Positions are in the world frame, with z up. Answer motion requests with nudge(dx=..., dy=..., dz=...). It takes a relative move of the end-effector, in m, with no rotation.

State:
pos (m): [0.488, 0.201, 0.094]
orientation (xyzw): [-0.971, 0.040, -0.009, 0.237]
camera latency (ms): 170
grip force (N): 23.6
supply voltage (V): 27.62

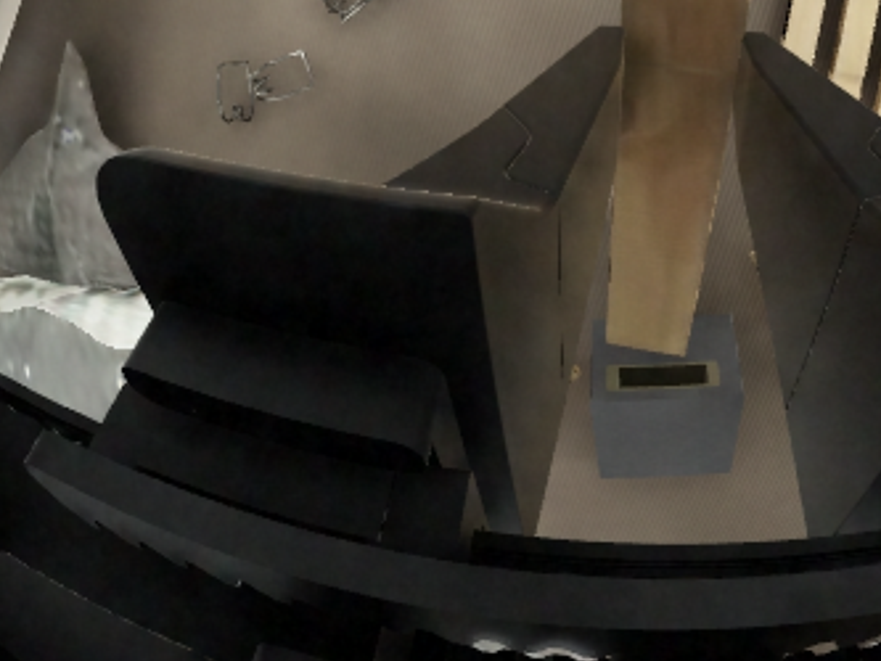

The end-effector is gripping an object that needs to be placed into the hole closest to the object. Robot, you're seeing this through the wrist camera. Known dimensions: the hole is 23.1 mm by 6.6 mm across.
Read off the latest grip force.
23.6 N
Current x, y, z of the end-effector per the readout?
[0.488, 0.201, 0.094]
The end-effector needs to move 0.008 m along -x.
nudge(dx=-0.008, dy=0.000, dz=0.000)
